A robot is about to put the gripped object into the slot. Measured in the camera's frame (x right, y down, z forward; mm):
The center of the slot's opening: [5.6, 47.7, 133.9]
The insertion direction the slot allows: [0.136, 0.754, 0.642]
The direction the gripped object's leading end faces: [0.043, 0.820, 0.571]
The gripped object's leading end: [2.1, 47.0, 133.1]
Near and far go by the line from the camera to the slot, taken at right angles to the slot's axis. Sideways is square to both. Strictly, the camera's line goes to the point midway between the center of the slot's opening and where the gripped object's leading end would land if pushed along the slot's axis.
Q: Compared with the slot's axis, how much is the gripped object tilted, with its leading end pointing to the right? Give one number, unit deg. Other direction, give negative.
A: -6

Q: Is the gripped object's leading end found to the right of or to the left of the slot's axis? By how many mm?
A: 3.3 mm left

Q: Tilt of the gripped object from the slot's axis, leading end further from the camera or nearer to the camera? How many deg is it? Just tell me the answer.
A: 5° nearer
